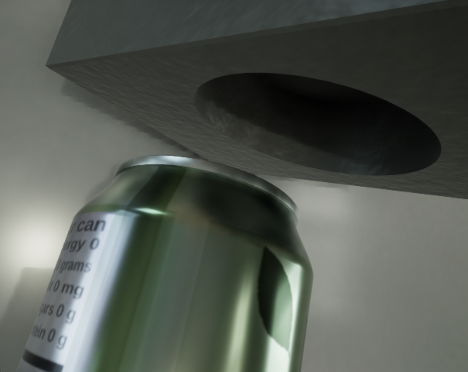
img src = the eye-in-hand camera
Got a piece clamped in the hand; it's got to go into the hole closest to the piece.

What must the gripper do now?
Swing the piece's tail end 4° to the left and 12° away from the viewer, pivoting on its leading end. Shift the piece 23.2 mm to the right. Then guide it straight in.
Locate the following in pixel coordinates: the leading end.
(206, 198)
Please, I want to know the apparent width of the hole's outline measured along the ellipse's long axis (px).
253 px
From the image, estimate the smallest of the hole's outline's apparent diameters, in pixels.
88 px
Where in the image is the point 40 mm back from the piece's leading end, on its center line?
(170, 344)
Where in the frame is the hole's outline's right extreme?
(426, 167)
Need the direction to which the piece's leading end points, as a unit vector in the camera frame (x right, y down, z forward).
[0.22, -0.90, 0.37]
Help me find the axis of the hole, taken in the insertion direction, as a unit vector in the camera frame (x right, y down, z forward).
[0.29, -0.94, 0.16]
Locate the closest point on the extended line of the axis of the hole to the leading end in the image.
(283, 222)
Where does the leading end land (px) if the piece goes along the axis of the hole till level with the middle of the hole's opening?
(233, 112)
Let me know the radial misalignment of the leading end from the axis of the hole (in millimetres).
23.2 mm
